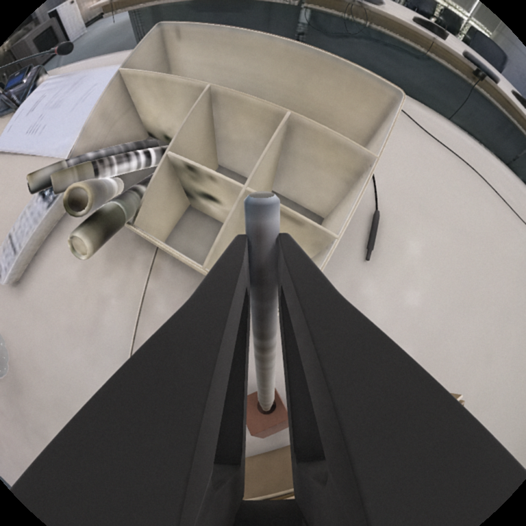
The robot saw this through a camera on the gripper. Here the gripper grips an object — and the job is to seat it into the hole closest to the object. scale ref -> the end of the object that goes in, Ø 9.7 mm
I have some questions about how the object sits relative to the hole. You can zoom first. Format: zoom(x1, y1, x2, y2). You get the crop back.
zoom(210, 350, 310, 450)
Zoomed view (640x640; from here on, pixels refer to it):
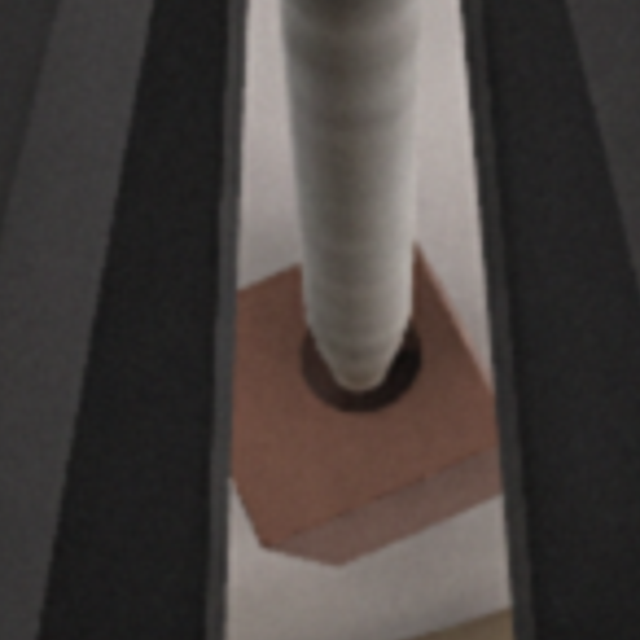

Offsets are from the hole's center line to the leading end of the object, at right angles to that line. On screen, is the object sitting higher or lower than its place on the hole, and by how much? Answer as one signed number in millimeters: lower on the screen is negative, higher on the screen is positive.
-1.9 mm

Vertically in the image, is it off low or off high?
Low

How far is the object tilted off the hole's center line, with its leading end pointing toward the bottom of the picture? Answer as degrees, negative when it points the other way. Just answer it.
+11

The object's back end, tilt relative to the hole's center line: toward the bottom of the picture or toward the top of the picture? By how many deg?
11 deg up

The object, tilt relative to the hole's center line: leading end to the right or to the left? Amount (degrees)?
10 deg left

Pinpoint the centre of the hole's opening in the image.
(360, 355)

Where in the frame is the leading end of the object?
(359, 370)

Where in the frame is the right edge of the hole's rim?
(422, 352)

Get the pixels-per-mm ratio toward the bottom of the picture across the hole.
8.9

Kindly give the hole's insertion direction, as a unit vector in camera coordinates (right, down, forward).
[0.20, 0.70, 0.68]

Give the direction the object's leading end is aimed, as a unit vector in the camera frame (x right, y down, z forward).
[0.02, 0.84, 0.54]

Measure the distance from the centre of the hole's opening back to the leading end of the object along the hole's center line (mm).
1.5

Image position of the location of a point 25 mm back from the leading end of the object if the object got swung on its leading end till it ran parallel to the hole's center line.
(306, 322)

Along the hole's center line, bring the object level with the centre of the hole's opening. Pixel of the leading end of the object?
(361, 372)

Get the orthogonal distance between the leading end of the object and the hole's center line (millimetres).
1.9

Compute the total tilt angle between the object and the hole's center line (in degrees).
15
